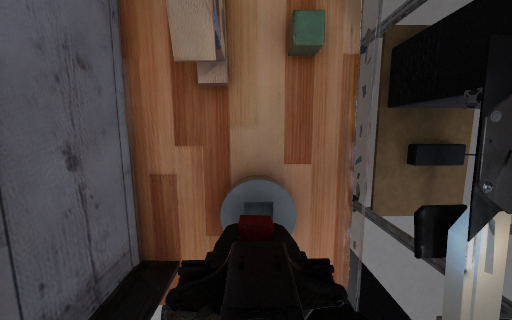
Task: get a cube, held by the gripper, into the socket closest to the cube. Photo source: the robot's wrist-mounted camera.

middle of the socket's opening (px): [258, 216]
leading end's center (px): [254, 231]
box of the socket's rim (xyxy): [243, 201, 273, 231]
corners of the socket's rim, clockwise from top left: [243, 202], [273, 201], [272, 231], [243, 231]
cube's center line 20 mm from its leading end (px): [255, 239]
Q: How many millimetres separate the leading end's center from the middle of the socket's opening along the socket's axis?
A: Can't tell exactly at this size: roughly 16 to 40 mm. A closer look would settle it.
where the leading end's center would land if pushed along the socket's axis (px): [254, 218]
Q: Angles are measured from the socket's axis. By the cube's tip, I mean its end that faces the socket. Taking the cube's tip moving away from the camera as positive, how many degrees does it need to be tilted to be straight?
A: -8°
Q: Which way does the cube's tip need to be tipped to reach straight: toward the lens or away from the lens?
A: Toward the lens, by 8°.
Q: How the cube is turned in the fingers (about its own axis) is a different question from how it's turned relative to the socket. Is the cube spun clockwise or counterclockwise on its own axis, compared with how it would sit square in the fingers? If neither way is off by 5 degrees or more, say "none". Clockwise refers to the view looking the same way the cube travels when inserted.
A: none
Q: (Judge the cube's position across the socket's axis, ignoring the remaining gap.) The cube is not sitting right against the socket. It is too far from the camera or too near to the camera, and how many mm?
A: Too far from the camera, by 1.7 mm.
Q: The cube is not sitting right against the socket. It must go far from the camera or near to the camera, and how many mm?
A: Near to the camera, by 1.7 mm.
